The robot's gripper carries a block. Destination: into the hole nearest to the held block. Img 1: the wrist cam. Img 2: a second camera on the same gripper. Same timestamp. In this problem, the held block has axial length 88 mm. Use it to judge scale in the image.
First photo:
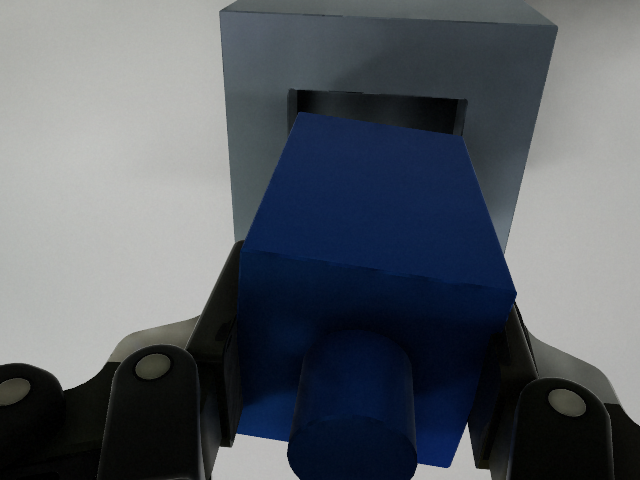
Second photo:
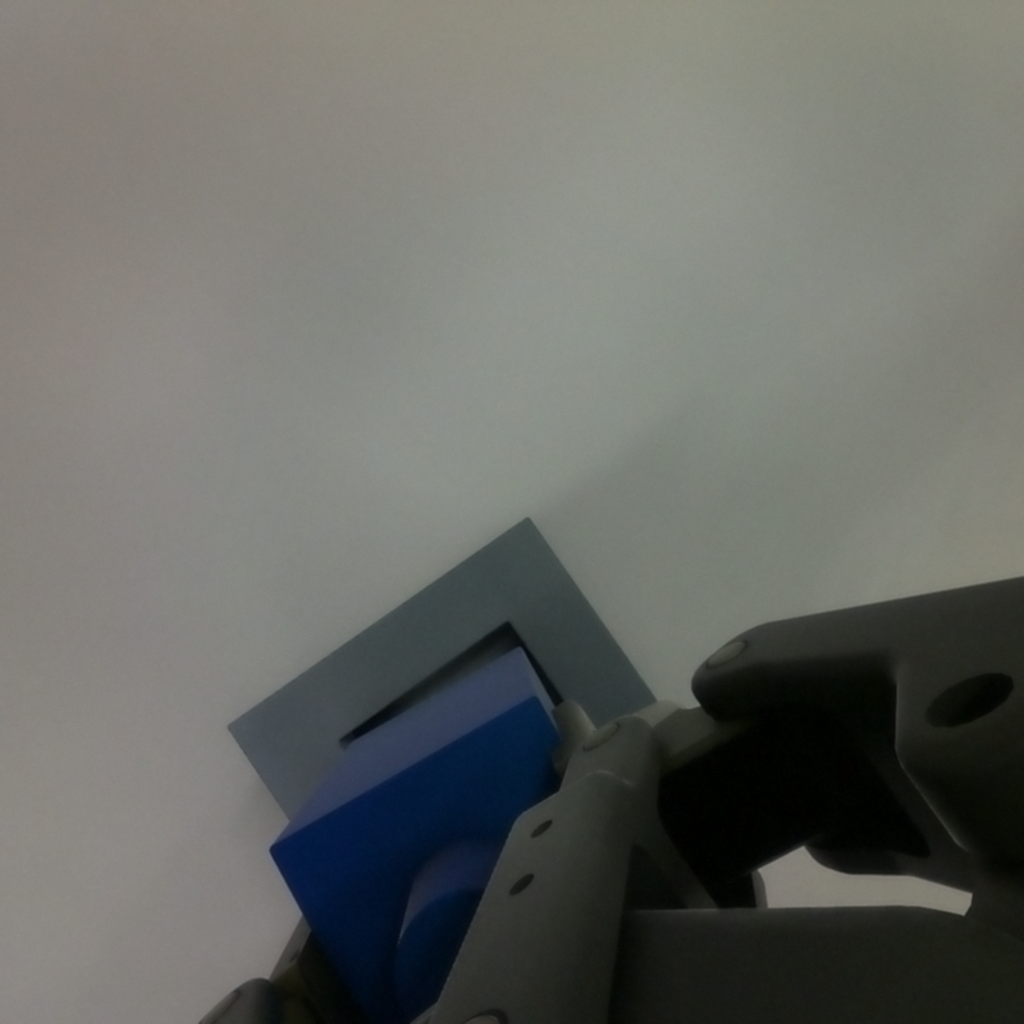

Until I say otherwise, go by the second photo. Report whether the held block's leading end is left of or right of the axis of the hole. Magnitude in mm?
0 mm
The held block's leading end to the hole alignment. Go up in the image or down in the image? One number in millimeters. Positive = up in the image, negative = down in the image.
0
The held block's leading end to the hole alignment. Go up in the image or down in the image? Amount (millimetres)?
0 mm
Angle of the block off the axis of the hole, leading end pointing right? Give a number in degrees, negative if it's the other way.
0.7
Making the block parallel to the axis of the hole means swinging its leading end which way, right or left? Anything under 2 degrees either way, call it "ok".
ok
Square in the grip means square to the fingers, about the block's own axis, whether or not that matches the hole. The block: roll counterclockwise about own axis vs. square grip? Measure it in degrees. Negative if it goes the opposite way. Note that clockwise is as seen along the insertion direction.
-6.0
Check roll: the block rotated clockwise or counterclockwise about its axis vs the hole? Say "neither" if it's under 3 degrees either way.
clockwise
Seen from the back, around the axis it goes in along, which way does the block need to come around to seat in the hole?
Counterclockwise
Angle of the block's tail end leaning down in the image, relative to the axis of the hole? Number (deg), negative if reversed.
0.9
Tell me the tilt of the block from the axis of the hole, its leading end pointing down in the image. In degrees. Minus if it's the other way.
-0.9
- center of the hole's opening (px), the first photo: (369, 176)
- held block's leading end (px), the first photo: (366, 197)
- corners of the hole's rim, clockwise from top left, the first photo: (287, 88), (467, 98), (442, 252), (288, 239)
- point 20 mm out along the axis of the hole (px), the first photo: (366, 206)
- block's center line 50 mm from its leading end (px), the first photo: (360, 304)
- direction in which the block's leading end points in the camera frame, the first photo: [0.10, -0.51, 0.85]
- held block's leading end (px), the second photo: (483, 779)
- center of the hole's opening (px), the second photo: (482, 766)
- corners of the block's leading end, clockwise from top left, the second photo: (350, 742), (520, 645), (616, 816), (445, 916)
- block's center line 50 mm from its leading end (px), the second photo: (479, 858)
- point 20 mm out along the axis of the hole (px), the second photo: (482, 787)
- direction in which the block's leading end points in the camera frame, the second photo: [-0.02, 0.06, 1.00]
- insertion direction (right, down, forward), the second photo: [-0.03, 0.07, 1.00]
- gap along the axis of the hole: 14 mm
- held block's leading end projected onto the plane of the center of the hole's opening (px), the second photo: (483, 765)
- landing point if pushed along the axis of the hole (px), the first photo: (369, 176)
